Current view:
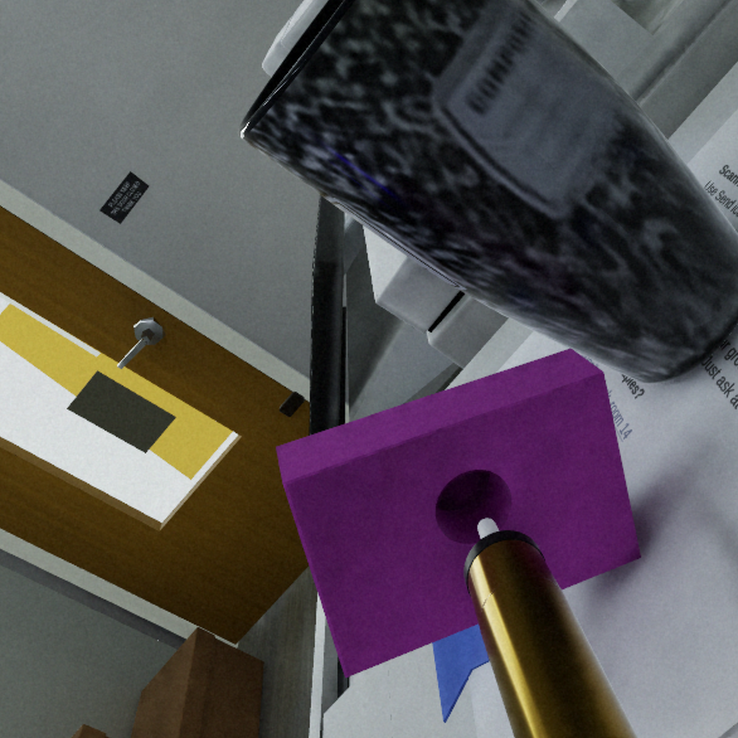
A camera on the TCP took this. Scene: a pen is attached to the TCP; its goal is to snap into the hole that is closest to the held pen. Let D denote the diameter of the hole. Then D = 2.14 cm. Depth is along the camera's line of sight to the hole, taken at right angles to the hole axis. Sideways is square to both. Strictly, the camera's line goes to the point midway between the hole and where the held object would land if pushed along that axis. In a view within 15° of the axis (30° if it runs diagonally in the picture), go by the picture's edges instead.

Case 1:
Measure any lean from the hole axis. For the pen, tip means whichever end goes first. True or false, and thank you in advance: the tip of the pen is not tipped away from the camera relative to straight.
False

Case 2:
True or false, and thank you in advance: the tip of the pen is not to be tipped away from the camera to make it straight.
True

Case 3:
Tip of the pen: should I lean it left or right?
Left.

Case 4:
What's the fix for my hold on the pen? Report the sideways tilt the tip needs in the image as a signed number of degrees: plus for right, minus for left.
-5°

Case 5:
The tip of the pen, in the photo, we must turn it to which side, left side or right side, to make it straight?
left
